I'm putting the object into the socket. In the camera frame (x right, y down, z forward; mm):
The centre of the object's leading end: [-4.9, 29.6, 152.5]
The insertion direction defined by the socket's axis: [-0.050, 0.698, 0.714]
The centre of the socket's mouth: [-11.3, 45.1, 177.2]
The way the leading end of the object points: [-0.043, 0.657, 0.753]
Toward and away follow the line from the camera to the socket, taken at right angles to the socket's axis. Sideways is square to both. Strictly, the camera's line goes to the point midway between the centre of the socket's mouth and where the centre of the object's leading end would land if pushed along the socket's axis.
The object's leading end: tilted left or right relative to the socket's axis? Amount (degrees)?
0°
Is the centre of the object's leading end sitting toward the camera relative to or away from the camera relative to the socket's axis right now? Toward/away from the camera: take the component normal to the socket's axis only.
toward
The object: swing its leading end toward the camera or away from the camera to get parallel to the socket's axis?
toward
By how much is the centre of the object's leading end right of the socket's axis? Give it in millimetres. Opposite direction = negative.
4.9
